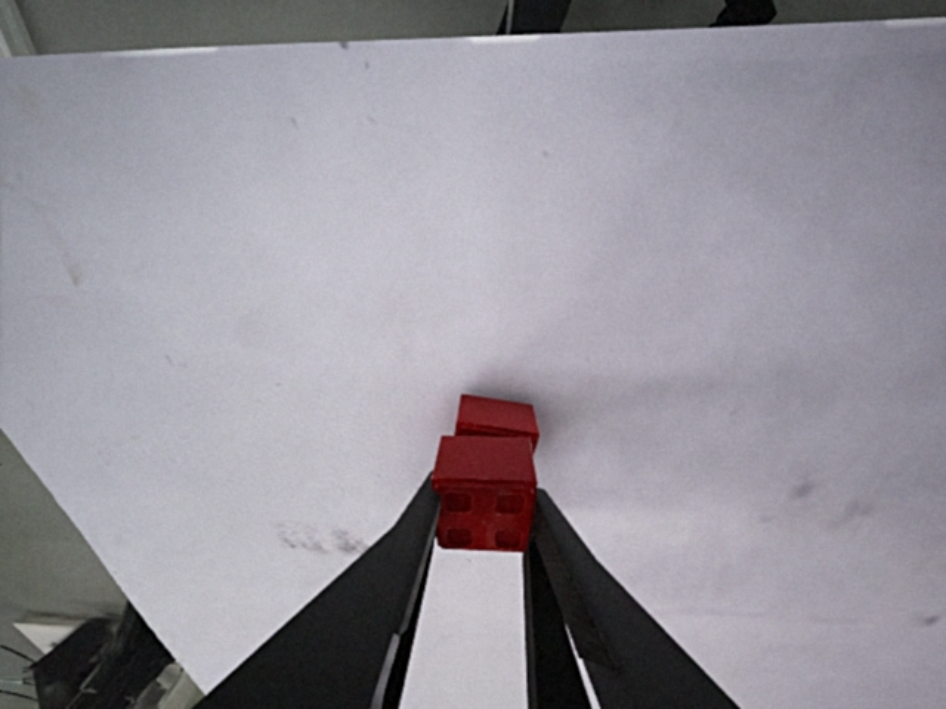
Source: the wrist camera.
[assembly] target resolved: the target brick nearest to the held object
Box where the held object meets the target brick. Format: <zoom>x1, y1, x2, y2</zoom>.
<zoom>380, 390, 580, 590</zoom>
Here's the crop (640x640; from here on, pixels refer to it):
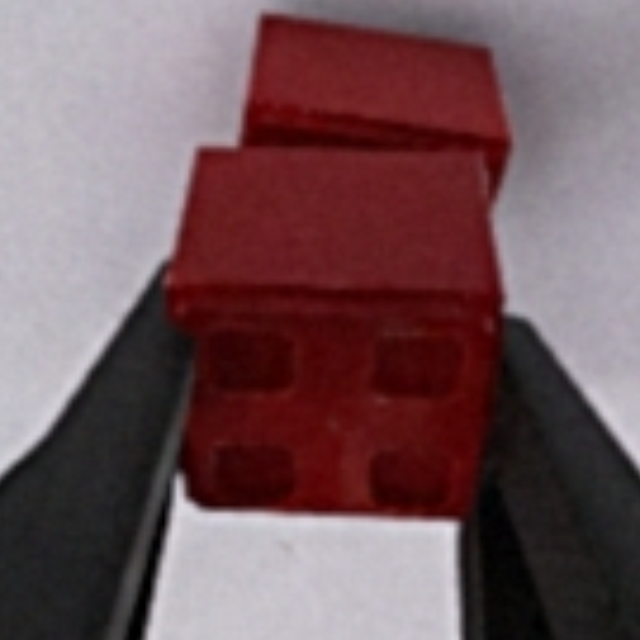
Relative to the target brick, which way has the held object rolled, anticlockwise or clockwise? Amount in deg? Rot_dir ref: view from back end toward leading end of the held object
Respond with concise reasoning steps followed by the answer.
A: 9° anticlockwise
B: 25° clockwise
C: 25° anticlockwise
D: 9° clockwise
Across its leading end, its midline runs from (201, 252) to (472, 260)
Matched to the target brick, that would run from (202, 236) to (469, 277)
So it's rolled about 9° anticlockwise
=> A
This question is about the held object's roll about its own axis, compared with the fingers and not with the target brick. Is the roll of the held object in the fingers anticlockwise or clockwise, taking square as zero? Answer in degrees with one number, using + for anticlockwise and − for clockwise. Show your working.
Across its leading end, its midline runs from (201, 252) to (472, 260)
Square in the fingers, that would run from (201, 236) to (469, 276)
So it's rolled about 9° anticlockwise
=> +9
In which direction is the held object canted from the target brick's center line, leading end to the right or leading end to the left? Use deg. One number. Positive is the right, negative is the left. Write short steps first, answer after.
Leading end at (335, 256)
20 mm back along its center line: (332, 414)
If it were straight, that would be at (332, 412)
The difference has a component of 0.1 px to the left
At about 10.44 px/mm, that's 0.1 / 10.44 = 0.0 mm
Its back end leans asin(0.0 / 20) = 0° that way
=> 0
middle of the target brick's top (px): (356, 235)
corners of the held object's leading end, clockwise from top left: (194, 144), (481, 151), (463, 358), (207, 348)
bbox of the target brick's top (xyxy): [222, 119, 504, 340]
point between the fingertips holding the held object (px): (336, 329)
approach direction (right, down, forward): [0.05, -0.40, 0.91]
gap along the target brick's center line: 3.4 mm
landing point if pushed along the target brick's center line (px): (336, 234)
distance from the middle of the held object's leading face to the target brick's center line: 2.4 mm
